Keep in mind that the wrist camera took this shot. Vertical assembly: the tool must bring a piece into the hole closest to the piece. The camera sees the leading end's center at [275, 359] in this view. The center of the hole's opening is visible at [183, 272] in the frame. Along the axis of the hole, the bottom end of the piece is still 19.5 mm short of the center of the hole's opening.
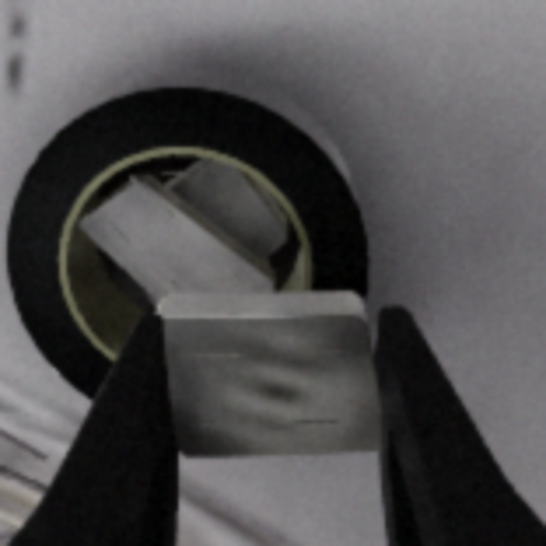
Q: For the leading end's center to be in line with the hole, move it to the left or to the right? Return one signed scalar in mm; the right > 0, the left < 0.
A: -15
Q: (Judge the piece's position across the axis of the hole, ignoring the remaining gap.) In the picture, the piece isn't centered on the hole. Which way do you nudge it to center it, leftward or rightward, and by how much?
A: Leftward, 15 mm
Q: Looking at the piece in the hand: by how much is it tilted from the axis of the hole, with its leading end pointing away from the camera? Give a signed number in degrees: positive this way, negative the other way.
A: 1
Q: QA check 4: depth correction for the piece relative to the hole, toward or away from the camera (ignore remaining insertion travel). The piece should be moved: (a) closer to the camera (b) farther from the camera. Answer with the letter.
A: a
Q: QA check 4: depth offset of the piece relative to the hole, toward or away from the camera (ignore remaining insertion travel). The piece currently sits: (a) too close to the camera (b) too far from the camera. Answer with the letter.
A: b
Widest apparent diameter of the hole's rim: 241 px
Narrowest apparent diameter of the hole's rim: 221 px
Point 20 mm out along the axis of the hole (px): [167, 326]
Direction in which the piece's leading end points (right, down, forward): [-0.03, -0.22, 0.97]
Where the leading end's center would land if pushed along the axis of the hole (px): [276, 303]
